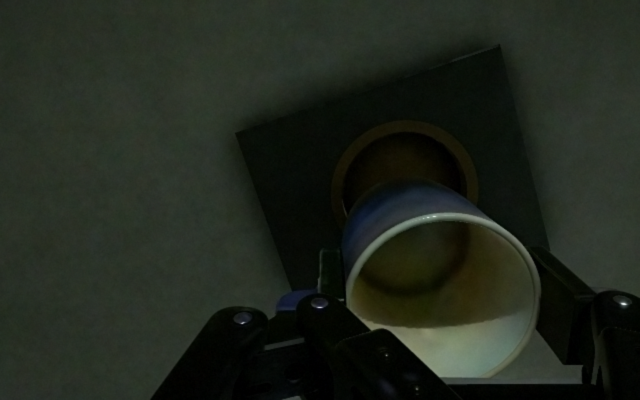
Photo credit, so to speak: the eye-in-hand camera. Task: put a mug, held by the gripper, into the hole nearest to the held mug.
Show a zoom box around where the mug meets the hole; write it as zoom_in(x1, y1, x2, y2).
zoom_in(270, 80, 560, 370)
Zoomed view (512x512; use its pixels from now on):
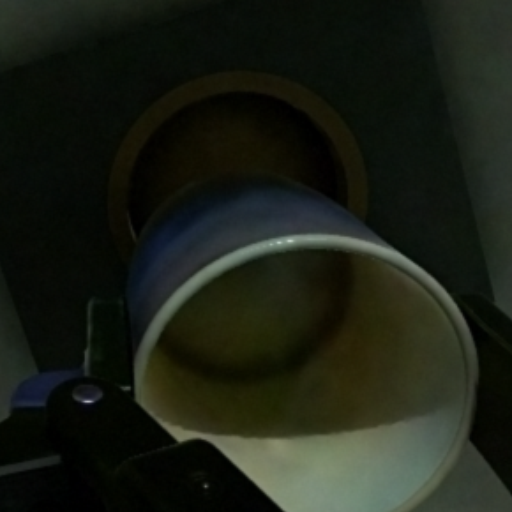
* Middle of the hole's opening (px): [236, 202]
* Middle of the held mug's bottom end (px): [237, 272]
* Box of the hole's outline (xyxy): [126, 91, 348, 307]
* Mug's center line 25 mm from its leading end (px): [257, 311]
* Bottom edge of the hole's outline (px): [232, 307]
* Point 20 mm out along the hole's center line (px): [247, 217]
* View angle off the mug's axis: 22°
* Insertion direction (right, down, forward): [0.04, -0.20, 0.98]
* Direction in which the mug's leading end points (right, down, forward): [0.00, -0.28, 0.96]
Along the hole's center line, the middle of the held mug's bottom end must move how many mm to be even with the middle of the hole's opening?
Unclear from nearly end-on: roughly 10 to 35 mm. A side view would help.
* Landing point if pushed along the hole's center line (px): [224, 245]
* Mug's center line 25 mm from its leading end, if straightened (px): [253, 303]
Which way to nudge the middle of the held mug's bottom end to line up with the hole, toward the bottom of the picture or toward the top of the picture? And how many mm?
Up, 12.5 mm
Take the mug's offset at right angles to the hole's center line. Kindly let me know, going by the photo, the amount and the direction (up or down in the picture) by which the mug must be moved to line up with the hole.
Up, 12.5 mm
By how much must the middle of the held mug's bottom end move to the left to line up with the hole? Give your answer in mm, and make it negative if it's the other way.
-3.1
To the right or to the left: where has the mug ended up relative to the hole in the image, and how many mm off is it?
To the left, 3.1 mm
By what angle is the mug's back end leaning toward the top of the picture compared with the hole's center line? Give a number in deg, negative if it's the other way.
-4
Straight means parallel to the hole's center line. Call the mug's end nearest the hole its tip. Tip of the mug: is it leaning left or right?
Left.
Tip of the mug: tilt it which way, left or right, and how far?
2° to the right
